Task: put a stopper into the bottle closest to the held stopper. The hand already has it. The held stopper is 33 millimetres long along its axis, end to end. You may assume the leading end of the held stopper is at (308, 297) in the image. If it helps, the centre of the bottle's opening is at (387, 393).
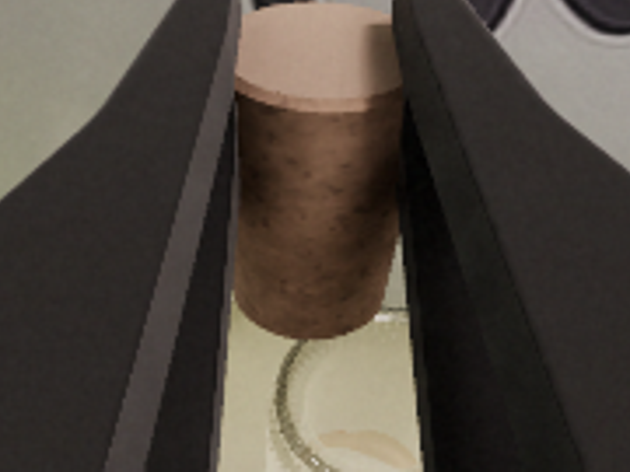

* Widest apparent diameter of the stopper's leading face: 151 px
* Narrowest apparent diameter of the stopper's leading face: 92 px
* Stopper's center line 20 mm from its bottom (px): (317, 156)
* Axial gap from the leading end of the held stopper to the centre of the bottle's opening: 18.8 mm
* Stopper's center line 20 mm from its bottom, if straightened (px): (318, 209)
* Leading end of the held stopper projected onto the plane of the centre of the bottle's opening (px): (301, 360)

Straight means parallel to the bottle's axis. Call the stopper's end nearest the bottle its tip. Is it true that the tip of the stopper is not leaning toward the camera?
No

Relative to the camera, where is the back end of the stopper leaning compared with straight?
Away from the camera

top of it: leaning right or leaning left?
left

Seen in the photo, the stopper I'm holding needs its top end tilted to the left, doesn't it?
No

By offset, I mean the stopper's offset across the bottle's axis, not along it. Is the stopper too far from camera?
Yes

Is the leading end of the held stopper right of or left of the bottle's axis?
Left

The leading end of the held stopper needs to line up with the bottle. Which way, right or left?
Right
